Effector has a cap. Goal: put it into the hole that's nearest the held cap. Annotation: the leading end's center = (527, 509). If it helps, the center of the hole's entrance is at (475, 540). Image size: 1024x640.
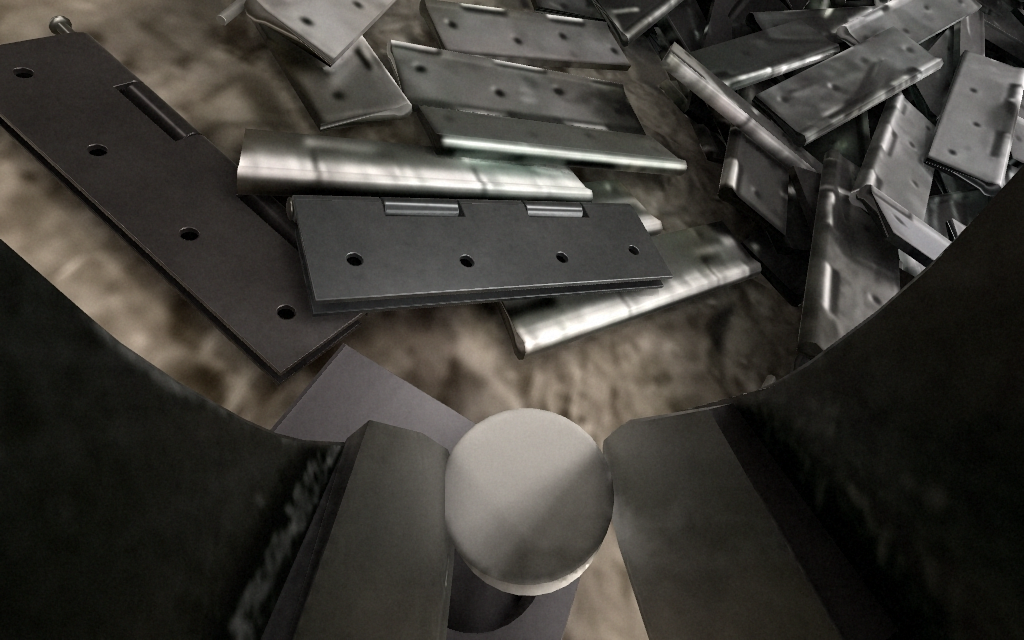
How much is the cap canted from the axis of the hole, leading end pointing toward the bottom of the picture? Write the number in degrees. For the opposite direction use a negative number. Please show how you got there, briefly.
Leading end at (527, 509)
10 mm back along its center line: (526, 495)
If it were straight, that would be at (549, 494)
The difference has a component of 2.3 px toward the bottom of the picture
At about 5.61 px/mm, that's 2.3 / 5.61 = 0.4 mm
Its rear end leans asin(0.4 / 10) = 2° that way, so its leading end points toward the top of the picture
=> -2
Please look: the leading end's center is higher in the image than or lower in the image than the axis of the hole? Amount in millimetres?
3.5 mm higher
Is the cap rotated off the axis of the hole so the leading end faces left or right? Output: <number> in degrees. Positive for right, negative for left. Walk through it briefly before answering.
Leading end at (527, 509)
10 mm back along its center line: (526, 495)
If it were straight, that would be at (549, 494)
The difference has a component of 21.4 px left
At about 5.14 px/mm, that's 21.4 / 5.14 = 4.2 mm
Its rear end leans asin(4.2 / 10) = 25° that way, so its leading end points right
=> 25
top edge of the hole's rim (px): (477, 462)
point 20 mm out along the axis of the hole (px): (511, 514)
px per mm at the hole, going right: 4.7
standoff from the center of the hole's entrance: 12.4 mm
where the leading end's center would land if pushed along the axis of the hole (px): (504, 526)
